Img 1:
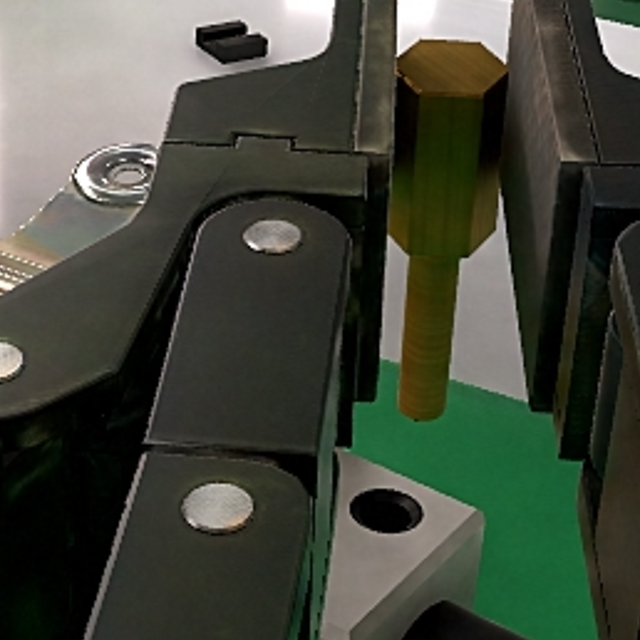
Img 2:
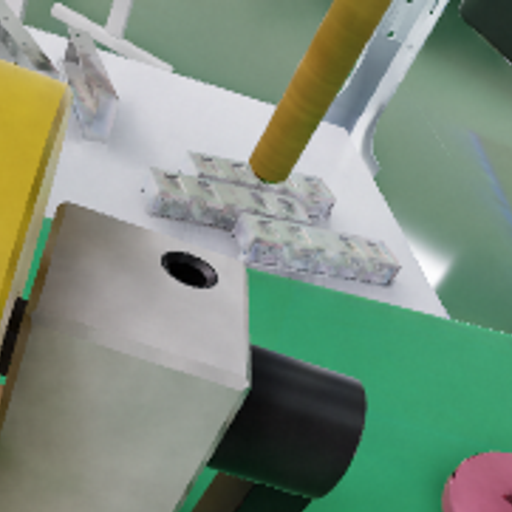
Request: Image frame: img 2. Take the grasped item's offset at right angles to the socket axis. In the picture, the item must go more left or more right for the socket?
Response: More left

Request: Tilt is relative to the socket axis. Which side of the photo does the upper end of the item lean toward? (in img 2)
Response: The right.

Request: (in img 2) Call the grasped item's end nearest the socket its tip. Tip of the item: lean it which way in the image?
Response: Right

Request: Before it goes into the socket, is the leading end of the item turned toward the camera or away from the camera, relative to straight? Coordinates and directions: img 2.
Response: away

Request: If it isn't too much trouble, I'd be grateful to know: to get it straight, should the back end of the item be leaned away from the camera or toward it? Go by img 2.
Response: Away

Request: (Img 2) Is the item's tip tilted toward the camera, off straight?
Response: No.
